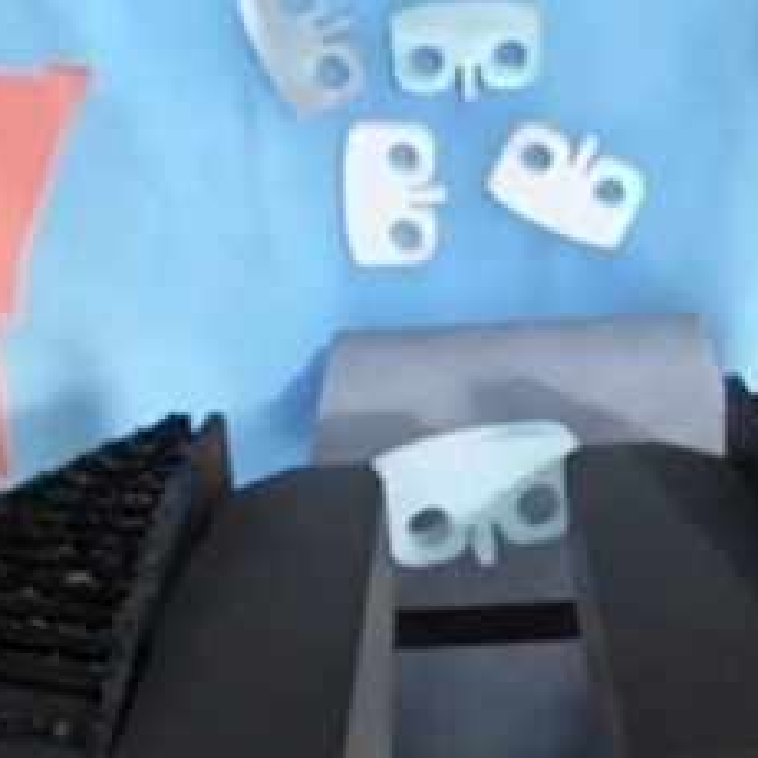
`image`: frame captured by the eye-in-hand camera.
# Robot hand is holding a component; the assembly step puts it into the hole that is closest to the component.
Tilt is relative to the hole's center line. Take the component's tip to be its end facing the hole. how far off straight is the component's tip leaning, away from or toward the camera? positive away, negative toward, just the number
-3°
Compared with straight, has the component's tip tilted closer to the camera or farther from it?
Closer to the camera.
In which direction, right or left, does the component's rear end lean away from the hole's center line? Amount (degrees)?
right, 1 degree
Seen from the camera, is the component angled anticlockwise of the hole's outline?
Yes
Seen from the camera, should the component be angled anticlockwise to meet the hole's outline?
No
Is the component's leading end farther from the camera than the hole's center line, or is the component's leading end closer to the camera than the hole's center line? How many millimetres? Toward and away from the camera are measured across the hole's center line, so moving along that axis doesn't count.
0 mm
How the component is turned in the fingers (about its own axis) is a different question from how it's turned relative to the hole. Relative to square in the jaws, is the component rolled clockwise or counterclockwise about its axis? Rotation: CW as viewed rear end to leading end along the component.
counterclockwise
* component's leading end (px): (482, 556)
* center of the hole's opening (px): (466, 625)
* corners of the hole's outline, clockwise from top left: (356, 610), (579, 599), (582, 640), (351, 651)
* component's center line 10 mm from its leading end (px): (475, 460)
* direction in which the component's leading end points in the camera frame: [0.07, 0.97, 0.22]
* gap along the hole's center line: 8 mm
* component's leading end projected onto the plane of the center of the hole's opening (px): (488, 625)
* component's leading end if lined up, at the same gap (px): (460, 556)
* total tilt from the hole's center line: 3 degrees
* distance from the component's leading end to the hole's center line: 2 mm
